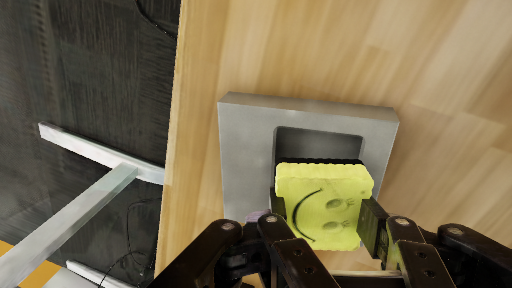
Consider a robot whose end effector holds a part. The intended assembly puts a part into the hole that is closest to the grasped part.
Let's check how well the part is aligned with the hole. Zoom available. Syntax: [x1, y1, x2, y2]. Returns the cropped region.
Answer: [260, 88, 460, 288]
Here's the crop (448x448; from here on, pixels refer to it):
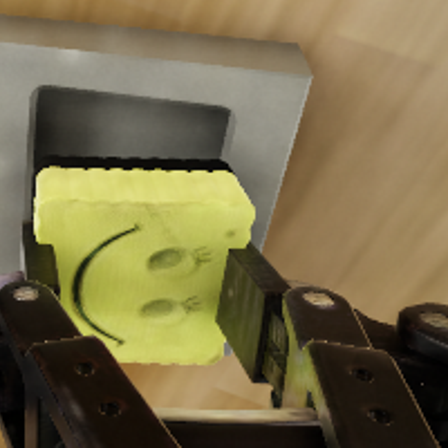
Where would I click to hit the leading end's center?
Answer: (122, 238)
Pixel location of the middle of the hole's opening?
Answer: (119, 181)
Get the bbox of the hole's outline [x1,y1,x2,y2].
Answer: [22, 82, 240, 272]
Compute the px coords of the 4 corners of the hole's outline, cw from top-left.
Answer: (29, 82), (240, 108), (201, 272), (22, 240)
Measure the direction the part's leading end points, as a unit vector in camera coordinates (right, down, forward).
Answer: [0.03, -0.43, 0.90]
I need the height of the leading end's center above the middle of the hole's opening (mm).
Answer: 13.1 mm
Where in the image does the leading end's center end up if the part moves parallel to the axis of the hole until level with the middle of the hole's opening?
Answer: (126, 210)
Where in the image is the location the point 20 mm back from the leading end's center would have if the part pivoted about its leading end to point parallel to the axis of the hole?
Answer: (116, 289)
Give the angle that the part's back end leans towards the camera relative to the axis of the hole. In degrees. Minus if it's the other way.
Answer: 4
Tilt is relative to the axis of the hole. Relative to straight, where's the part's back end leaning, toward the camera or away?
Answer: It's leaning toward the camera.
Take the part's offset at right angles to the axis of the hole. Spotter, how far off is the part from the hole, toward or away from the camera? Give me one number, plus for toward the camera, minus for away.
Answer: -9.6 mm
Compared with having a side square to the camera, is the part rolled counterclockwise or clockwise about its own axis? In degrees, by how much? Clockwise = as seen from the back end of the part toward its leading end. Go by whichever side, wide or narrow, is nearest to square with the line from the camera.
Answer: clockwise, 18°
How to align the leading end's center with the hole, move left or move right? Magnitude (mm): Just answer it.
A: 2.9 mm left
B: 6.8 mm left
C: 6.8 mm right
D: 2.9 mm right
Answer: A
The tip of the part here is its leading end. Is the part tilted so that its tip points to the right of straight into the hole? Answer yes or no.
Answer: no
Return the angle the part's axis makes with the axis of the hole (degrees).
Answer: 13°
